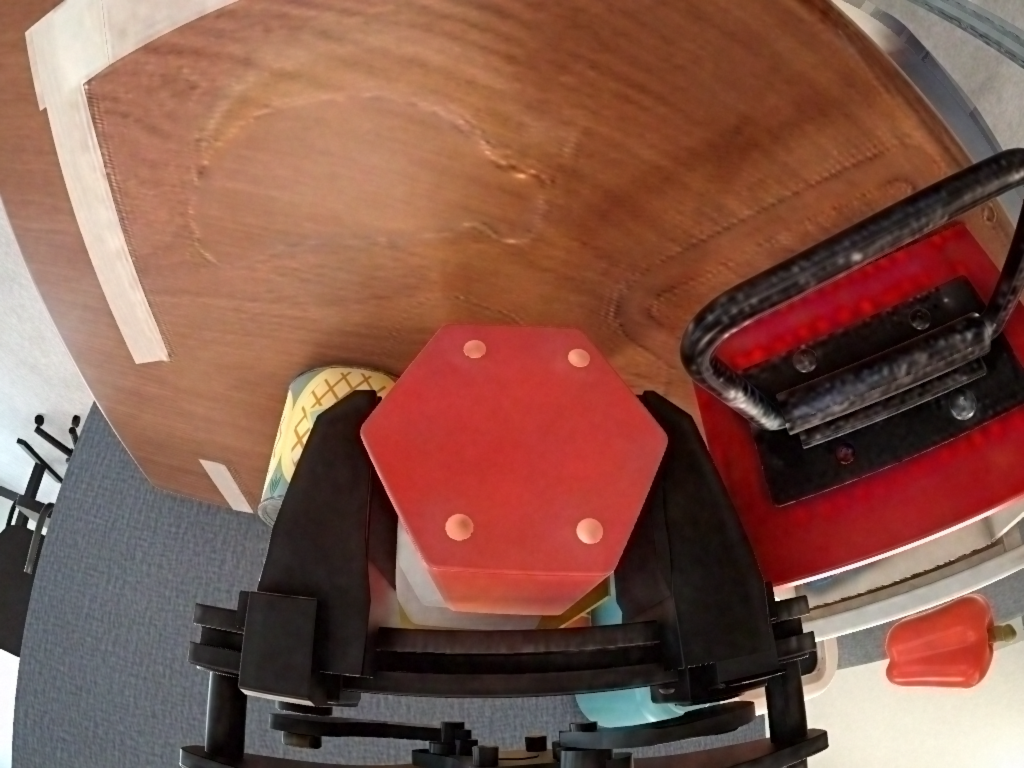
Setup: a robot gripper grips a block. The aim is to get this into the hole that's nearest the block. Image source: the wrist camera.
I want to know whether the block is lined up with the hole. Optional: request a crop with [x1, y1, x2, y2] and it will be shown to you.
[350, 240, 770, 660]
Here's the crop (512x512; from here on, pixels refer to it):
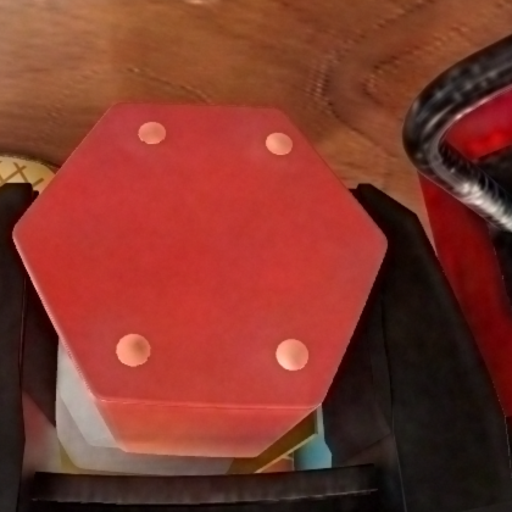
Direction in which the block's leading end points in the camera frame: [-0.06, 0.56, 0.83]
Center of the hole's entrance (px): [145, 348]

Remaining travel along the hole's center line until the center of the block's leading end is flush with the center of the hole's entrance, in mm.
Unclear when looking along the axis: probably 1 to 13 mm. A side view would settle it.

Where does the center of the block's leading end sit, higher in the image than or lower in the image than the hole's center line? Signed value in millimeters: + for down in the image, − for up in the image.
0

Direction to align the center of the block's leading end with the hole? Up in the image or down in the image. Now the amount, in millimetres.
0 mm
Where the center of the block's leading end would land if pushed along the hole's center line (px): [194, 350]
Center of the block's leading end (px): [188, 347]

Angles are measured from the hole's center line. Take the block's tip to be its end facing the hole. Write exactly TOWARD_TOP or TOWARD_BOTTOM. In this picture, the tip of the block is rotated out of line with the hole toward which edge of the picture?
TOWARD_BOTTOM

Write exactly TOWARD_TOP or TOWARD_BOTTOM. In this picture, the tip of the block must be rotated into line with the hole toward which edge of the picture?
TOWARD_TOP
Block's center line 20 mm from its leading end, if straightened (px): [169, 336]

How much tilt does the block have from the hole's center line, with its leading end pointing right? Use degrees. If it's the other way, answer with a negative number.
-10

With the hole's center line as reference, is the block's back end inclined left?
No
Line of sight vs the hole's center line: 12°
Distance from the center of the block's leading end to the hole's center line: 9 mm
